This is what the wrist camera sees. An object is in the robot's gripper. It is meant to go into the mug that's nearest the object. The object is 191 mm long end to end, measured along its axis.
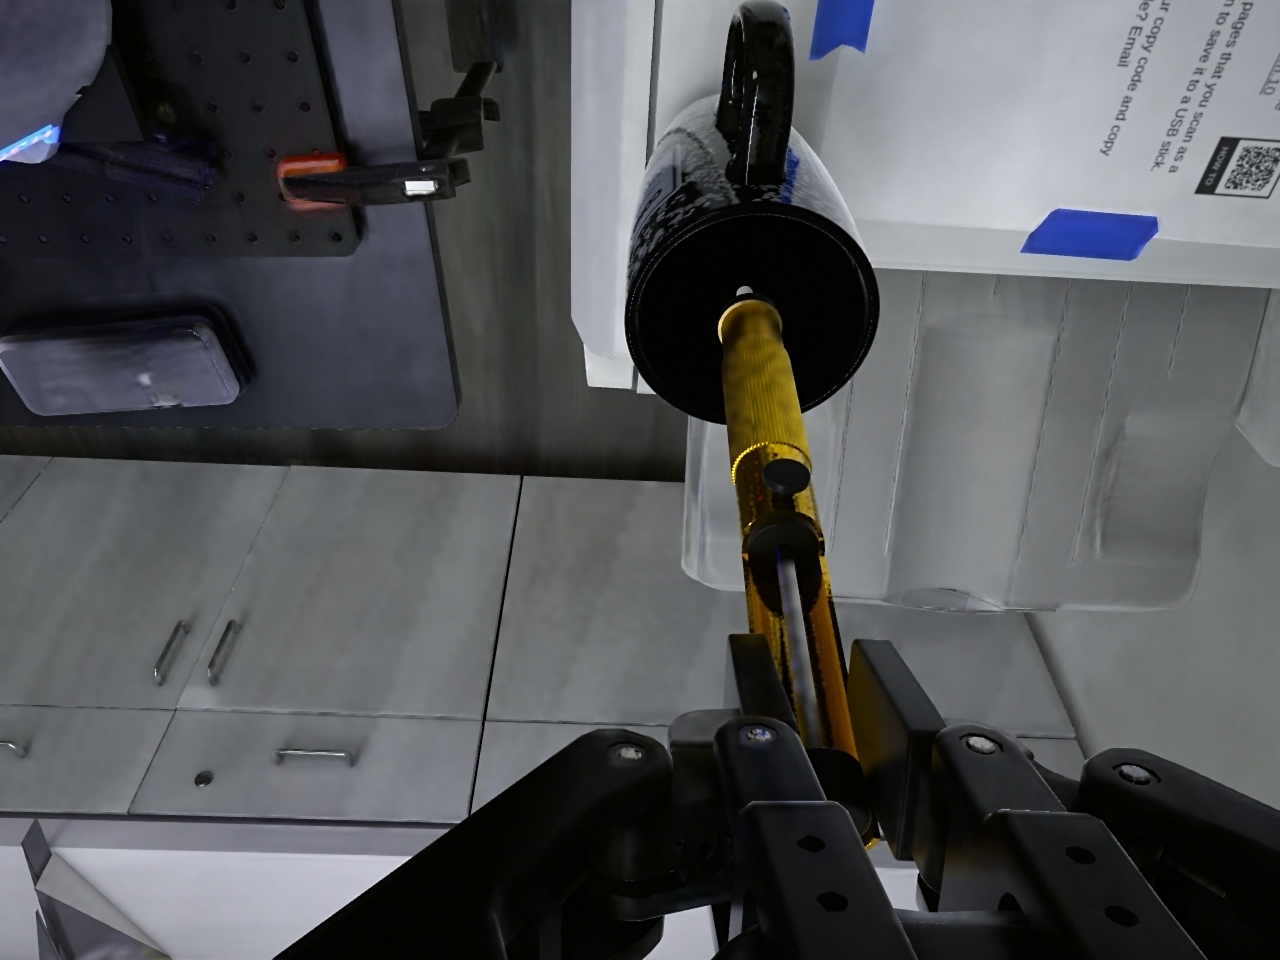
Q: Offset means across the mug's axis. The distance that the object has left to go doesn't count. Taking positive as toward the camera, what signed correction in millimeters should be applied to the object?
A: -14 mm
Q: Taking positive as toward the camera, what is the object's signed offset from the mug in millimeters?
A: +14 mm
